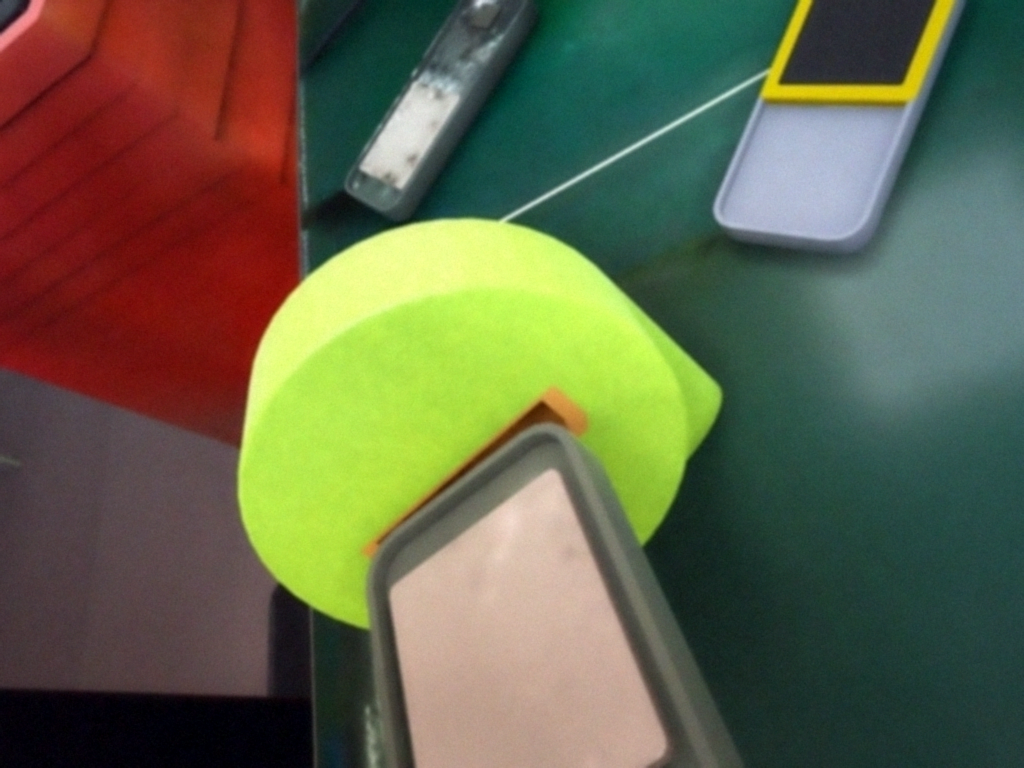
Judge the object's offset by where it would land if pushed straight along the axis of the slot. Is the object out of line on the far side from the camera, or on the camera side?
On the camera side, 15 mm.
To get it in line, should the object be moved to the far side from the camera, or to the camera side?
To the far side from the camera, 15 mm.
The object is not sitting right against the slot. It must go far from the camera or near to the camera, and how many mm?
Far from the camera, by 15 mm.
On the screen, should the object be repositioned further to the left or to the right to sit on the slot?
It should be repositioned further to the right.
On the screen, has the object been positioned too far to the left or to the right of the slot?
It has been positioned too far to the left.
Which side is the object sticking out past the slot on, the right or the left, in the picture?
left
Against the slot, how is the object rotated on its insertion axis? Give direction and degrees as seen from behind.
Clockwise 2°
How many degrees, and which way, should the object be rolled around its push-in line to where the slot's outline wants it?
2° counterclockwise.
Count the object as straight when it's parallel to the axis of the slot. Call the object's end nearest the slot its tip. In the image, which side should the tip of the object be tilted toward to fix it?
Right
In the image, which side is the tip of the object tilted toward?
Left
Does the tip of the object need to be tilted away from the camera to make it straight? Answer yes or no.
yes
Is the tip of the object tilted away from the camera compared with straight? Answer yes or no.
no
